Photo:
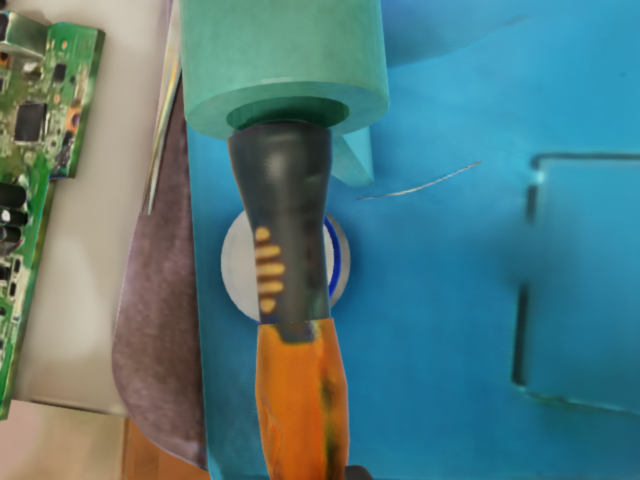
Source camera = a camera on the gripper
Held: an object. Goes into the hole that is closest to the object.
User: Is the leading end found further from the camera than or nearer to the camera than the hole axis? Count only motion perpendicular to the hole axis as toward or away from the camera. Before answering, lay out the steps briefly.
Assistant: Leading end at (279, 127), hole at (288, 117)
Gap along the axis ≈ 0.7 mm
Pushed straight in, it lands at (278, 123)
Its miss has a component of 5.6 px further from the camera
Scale that way ≈ 1.74 px/mm
Offset = 5.6 / 1.74 = 3.2 mm
Answer: further
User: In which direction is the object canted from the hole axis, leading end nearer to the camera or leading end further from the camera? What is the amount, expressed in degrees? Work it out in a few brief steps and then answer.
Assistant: Leading end at (279, 127)
50 mm back along its center line: (304, 420)
If it were straight, that would be at (300, 422)
The difference has a component of 1.3 px further from the camera
At about 0.87 px/mm, that's 1.3 / 0.87 = 1.5 mm
Its rear end leans asin(1.5 / 50) = 2° that way, so its leading end points nearer to the camera
Answer: nearer, 2 degrees
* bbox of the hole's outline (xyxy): [225, 96, 350, 134]
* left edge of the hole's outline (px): (225, 121)
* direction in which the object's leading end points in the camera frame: [-0.09, -0.99, 0.09]
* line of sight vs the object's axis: 75 degrees
